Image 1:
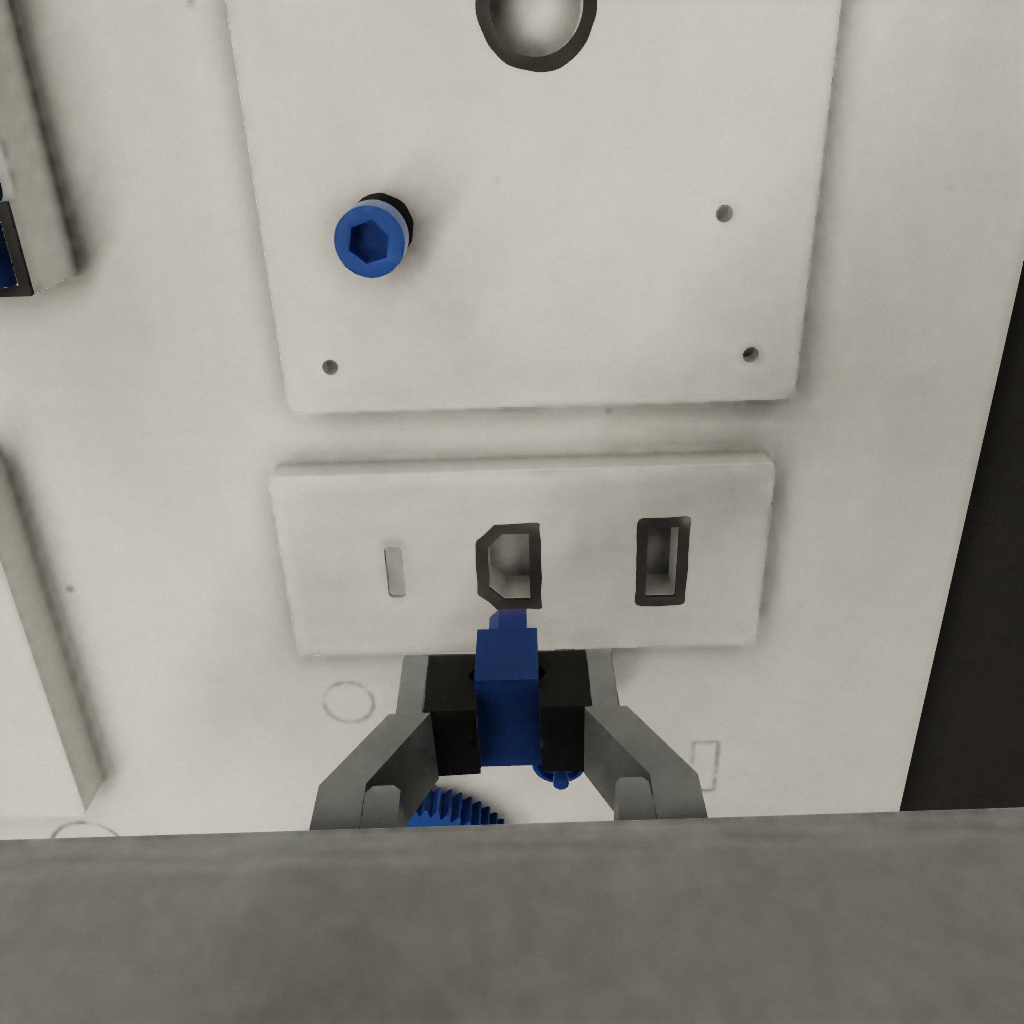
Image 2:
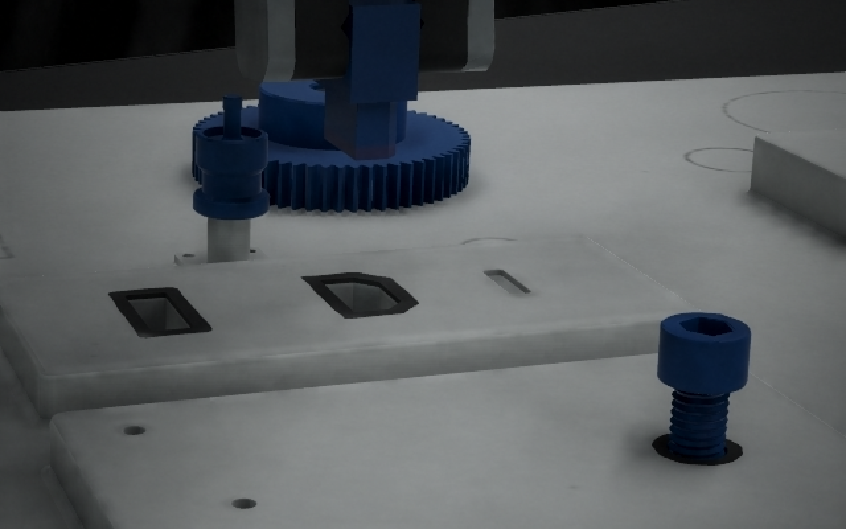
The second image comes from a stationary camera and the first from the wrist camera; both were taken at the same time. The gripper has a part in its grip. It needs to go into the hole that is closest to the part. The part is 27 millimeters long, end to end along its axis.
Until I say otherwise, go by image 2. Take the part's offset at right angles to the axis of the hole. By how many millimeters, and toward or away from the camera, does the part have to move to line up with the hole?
3.3 mm toward the camera.
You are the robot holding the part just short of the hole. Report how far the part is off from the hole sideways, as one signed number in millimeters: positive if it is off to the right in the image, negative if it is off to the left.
-1.1 mm
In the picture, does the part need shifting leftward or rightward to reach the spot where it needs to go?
It needs shifting rightward.
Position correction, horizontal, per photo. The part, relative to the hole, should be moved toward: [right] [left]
Right
